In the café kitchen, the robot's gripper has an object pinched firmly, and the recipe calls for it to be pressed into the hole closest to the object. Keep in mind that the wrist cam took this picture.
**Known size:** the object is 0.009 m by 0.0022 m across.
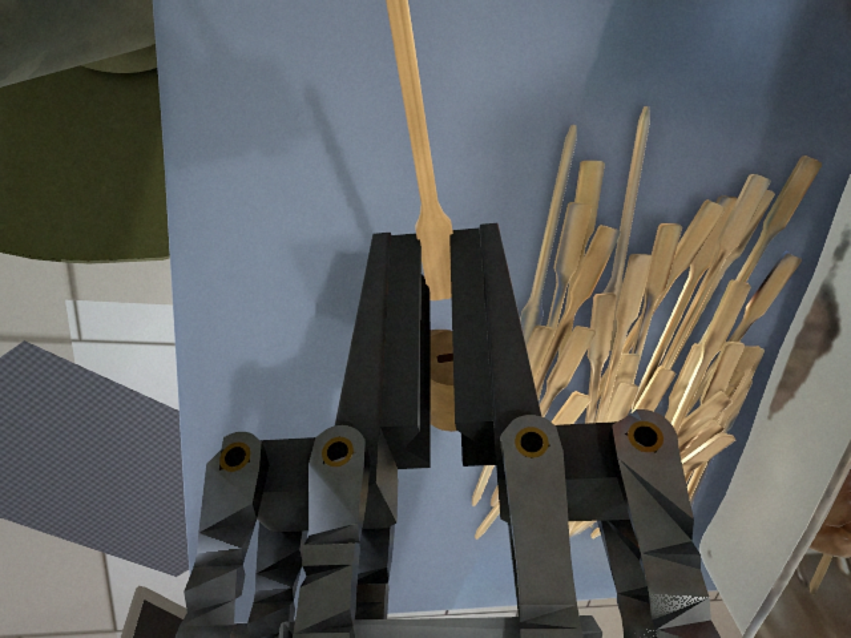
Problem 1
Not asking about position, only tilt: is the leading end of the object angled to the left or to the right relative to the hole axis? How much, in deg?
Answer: right, 5.7 degrees
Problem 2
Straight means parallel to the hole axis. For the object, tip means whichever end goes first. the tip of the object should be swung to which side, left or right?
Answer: left
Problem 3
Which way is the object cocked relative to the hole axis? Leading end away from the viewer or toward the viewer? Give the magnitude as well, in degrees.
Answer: away, 4.0 degrees
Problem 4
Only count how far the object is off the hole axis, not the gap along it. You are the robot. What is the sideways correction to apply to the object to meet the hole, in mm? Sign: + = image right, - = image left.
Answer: +2 mm
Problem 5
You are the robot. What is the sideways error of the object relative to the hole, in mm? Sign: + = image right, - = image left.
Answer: -2 mm
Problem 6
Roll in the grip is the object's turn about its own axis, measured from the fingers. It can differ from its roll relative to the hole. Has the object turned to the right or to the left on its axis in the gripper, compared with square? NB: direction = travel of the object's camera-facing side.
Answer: right
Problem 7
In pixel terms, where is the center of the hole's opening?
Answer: [452, 357]
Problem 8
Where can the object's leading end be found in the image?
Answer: [444, 296]
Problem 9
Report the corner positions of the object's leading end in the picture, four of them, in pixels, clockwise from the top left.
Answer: [428, 295], [459, 290], [460, 296], [429, 301]
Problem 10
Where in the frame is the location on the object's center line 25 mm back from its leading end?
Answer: [434, 234]
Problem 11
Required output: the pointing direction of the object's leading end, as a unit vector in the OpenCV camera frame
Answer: [0.13, 0.59, 0.80]
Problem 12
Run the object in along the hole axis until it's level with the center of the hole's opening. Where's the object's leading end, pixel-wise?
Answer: [444, 357]
